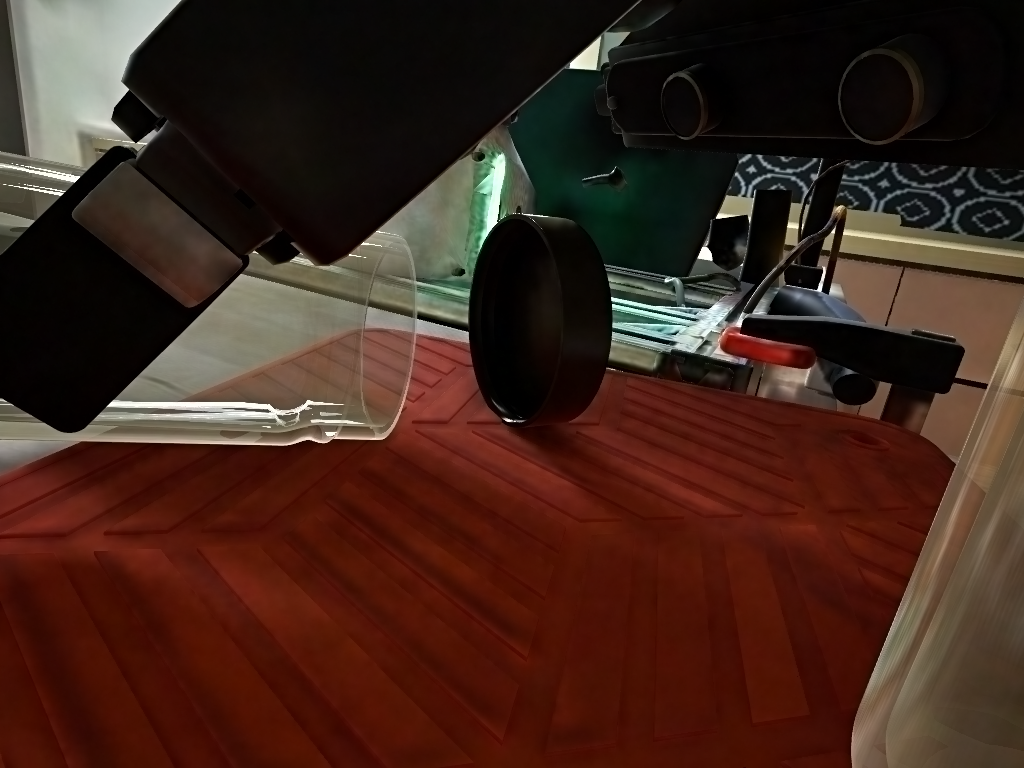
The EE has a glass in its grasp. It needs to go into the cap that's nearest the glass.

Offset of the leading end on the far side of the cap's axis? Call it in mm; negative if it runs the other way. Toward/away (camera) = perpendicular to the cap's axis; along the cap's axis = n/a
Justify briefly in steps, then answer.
Leading end at (384, 338), cap at (508, 322)
Gap along the axis ≈ 29.9 mm
Pushed straight in, it lands at (507, 336)
Its miss has a component of 1.9 px further from the camera
Scale that way ≈ 1.85 px/mm
Offset = 1.9 / 1.85 = 1.0 mm
Final answer: 1.0
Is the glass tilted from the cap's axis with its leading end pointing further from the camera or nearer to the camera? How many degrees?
0°
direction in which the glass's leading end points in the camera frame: [0.89, 0.07, 0.46]
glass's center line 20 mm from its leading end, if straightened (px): (288, 339)
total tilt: 7°
